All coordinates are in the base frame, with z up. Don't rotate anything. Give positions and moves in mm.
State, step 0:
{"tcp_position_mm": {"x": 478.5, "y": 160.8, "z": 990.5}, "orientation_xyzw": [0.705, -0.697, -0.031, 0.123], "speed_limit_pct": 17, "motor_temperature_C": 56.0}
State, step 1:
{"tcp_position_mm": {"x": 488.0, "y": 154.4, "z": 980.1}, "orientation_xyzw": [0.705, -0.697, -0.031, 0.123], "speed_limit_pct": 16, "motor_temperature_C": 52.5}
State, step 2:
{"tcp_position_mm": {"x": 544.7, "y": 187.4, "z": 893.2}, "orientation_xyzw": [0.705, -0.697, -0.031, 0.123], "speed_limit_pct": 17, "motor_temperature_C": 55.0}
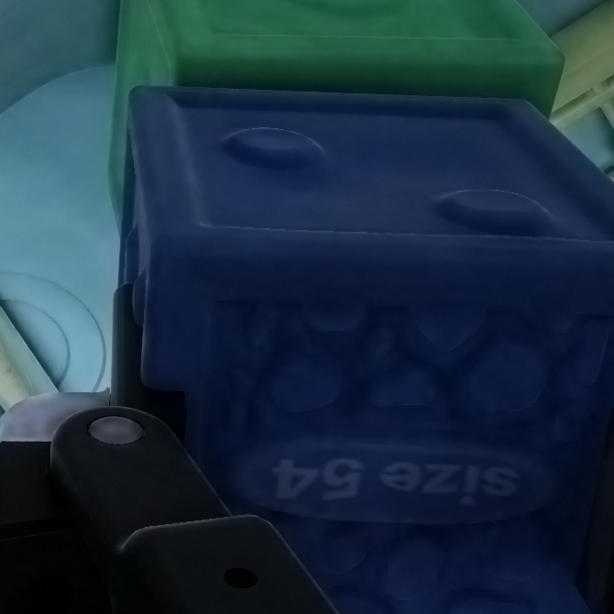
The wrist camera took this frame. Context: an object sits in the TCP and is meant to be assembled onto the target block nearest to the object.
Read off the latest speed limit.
17%
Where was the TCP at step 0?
{"x": 478.5, "y": 160.8, "z": 990.5}
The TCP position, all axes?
{"x": 544.7, "y": 187.4, "z": 893.2}
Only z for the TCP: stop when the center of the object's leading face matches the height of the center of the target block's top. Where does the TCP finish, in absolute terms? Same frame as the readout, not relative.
{"x": 544.7, "y": 187.4, "z": 884.9}
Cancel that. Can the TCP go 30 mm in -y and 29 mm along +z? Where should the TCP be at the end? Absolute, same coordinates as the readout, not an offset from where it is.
{"x": 544.7, "y": 157.4, "z": 922.2}
